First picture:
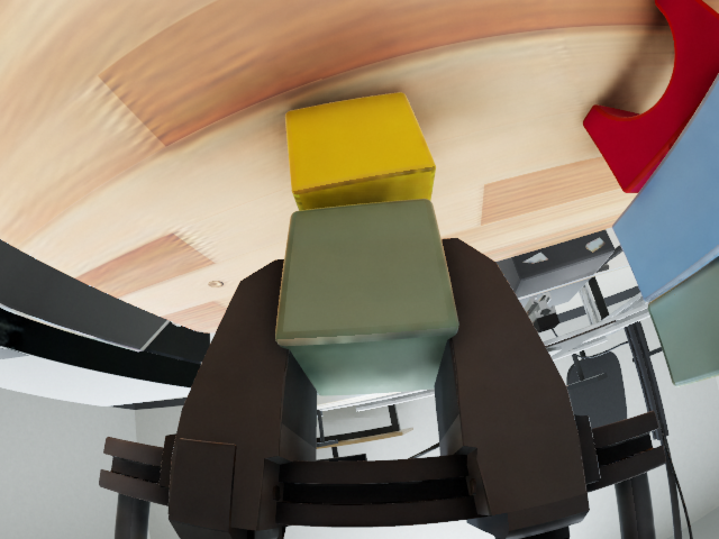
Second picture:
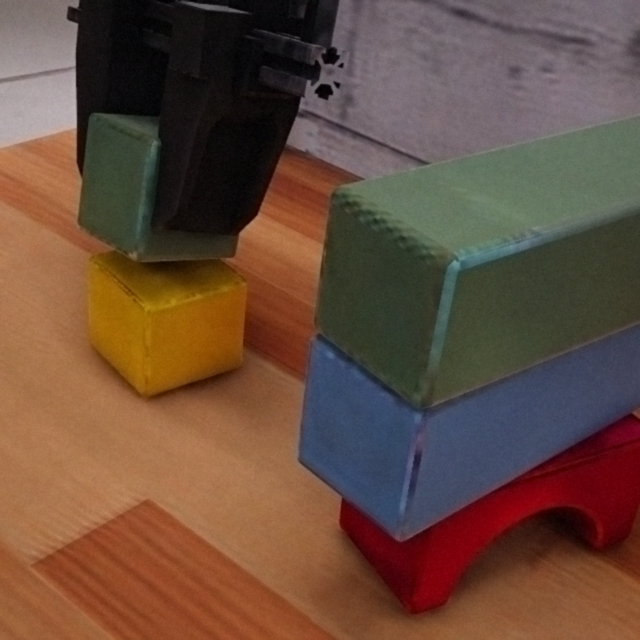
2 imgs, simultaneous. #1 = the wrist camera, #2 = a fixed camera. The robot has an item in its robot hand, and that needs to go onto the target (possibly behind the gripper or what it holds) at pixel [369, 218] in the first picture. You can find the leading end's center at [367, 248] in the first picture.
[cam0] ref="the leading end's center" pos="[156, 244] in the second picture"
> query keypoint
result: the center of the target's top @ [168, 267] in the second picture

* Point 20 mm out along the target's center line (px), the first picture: [387, 299]
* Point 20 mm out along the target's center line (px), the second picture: [170, 194]
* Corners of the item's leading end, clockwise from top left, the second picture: [73, 229], [173, 227], [238, 259], [136, 264]
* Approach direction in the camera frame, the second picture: [-0.10, 0.85, 0.52]
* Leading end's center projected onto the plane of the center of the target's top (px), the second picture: [155, 266]
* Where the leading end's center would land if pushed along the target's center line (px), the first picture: [362, 225]

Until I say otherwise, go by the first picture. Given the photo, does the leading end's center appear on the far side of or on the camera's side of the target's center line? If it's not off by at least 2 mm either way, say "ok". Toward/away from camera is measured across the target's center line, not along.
Far side

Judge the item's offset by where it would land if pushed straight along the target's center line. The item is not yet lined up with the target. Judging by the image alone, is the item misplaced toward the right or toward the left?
Toward the left

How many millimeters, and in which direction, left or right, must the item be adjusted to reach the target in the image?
1.9 mm, right

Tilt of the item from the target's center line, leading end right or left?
Right

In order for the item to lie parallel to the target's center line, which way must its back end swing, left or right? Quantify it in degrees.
7.2 deg right

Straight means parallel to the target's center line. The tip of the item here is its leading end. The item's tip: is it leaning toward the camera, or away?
away

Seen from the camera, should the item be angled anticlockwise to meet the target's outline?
No

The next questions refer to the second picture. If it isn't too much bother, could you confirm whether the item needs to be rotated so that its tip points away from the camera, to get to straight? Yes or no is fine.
Yes

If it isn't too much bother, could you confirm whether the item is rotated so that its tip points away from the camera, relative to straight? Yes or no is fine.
No
